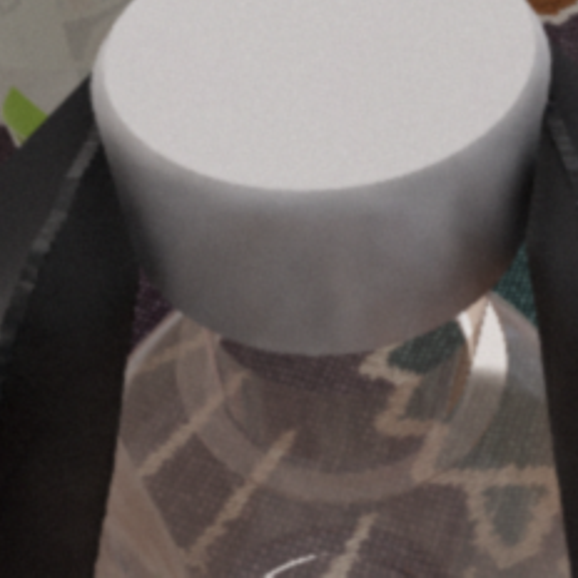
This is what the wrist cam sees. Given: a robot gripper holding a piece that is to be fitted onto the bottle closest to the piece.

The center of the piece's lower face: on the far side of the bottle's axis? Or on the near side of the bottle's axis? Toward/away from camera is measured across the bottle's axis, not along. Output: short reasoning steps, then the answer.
Lower end at [328, 186], bottle at [343, 345]
Gap along the axis ≈ 33.5 mm
Pushed straight on, it lands at [330, 376]
Its miss has a component of 30.3 px to the near side
Scale that way ≈ 7.72 px/mm
Offset = 30.3 / 7.72 = 3.9 mm
=> near side
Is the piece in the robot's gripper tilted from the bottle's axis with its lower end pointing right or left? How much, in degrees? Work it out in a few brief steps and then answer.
Lower end at [328, 186]
10 mm back along its center line: [322, 92]
If it were straight, that would be at [326, 99]
The difference has a component of 4.4 px left
At about 13.8 px/mm, that's 4.4 / 13.8 = 0.3 mm
Its tail end leans asin(0.3 / 10) = 2° that way, so its lower end points right
=> 2° right
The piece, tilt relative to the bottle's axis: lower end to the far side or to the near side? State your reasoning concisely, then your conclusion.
Lower end at [328, 186]
10 mm back along its center line: [322, 92]
If it were straight, that would be at [326, 99]
The difference has a component of 6.8 px to the far side
At about 9.6 px/mm, that's 6.8 / 9.6 = 0.7 mm
Its tail end leans asin(0.7 / 10) = 4° that way, so its lower end points to the near side
=> near side
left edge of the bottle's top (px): [176, 343]
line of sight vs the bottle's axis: 29°
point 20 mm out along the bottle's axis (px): [344, 244]
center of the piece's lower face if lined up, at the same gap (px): [344, 150]
